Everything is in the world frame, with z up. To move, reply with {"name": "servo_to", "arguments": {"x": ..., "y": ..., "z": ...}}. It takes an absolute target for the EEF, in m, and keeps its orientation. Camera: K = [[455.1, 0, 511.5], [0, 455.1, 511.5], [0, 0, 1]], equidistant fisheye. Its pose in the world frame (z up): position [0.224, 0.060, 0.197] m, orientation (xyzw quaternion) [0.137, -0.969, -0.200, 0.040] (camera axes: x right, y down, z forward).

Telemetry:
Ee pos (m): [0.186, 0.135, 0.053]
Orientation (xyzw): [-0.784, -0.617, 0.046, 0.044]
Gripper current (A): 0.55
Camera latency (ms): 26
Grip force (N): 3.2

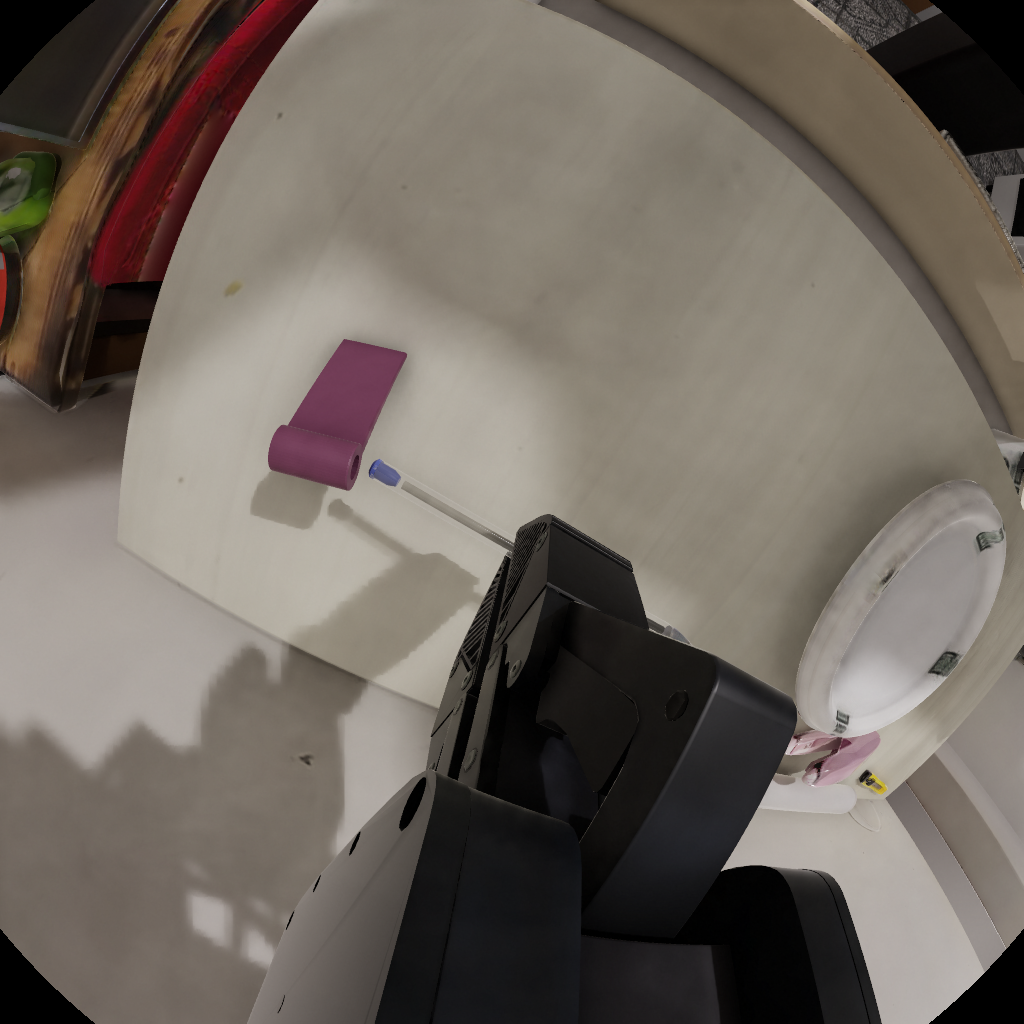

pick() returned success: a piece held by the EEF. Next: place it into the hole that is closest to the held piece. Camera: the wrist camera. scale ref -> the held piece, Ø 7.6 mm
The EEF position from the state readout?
[0.186, 0.135, 0.053]
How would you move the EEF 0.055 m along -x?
{"name": "servo_to", "arguments": {"x": 0.131, "y": 0.135, "z": 0.053}}
